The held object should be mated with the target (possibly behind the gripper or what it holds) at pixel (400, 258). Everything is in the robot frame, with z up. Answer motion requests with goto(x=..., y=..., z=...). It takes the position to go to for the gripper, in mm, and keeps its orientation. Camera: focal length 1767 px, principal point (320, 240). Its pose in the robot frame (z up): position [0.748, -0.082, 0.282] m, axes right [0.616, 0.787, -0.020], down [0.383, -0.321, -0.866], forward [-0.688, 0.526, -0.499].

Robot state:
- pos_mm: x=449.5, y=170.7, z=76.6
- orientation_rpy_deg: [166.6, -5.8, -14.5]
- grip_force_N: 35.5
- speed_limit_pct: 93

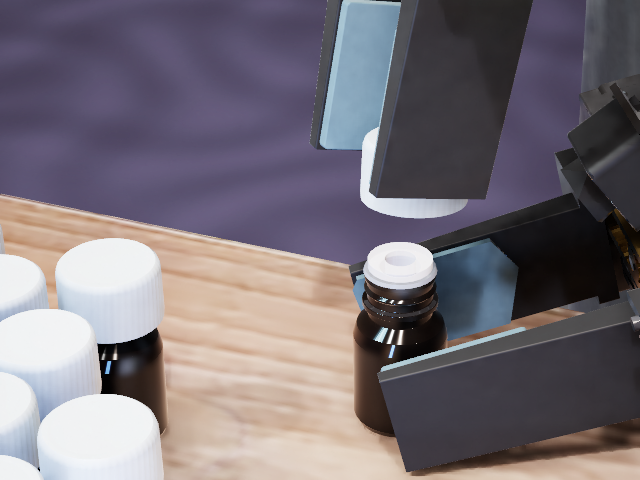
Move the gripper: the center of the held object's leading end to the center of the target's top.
goto(x=447.1, y=168.2, z=58.8)
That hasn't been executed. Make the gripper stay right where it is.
goto(x=449.5, y=170.7, z=76.6)
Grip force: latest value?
35.5 N
